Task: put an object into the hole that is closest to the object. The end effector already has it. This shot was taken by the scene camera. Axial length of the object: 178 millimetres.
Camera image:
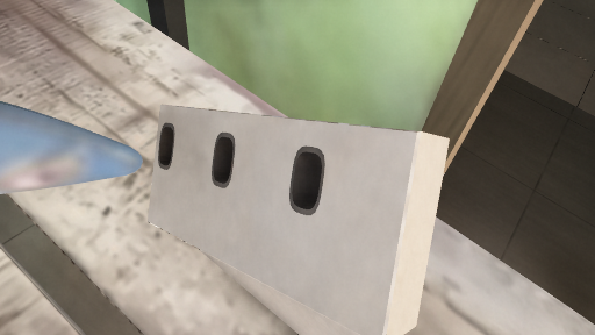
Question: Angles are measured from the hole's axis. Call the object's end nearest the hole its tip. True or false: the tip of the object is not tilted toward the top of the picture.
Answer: True

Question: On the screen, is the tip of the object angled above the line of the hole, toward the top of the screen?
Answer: No

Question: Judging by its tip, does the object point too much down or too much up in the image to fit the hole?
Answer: down

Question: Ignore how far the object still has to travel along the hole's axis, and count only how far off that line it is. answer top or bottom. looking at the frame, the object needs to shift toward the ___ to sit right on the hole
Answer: top

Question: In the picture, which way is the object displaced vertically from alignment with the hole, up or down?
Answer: Down
